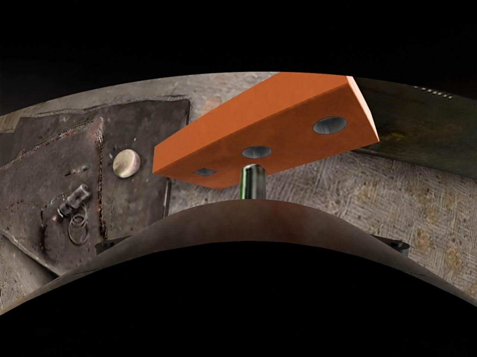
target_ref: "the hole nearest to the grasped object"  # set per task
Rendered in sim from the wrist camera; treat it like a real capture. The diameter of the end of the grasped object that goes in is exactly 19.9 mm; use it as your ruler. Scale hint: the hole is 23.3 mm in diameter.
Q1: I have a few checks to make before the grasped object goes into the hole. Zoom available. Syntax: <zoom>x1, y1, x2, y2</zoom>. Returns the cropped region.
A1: <zoom>210, 140, 310, 240</zoom>
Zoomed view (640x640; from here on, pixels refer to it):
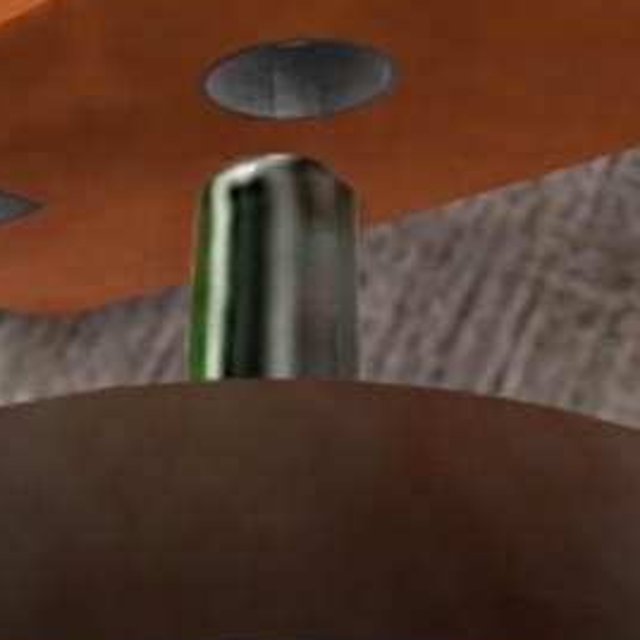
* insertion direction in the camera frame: [-0.04, -0.95, 0.31]
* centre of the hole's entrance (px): (298, 81)
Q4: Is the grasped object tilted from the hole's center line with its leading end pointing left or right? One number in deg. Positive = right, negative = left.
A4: +4
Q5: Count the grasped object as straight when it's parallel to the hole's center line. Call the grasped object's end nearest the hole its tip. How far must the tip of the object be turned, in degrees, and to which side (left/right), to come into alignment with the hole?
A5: 4 degrees, left
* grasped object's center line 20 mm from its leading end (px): (274, 330)
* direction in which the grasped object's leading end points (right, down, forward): [0.03, -0.96, 0.27]
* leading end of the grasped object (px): (276, 172)
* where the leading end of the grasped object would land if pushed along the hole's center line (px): (269, 77)
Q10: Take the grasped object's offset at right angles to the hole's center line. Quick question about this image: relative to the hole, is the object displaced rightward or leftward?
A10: It's displaced leftward.
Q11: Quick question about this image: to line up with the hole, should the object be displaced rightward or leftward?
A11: It should be displaced rightward.
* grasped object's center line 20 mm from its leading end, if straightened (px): (286, 329)
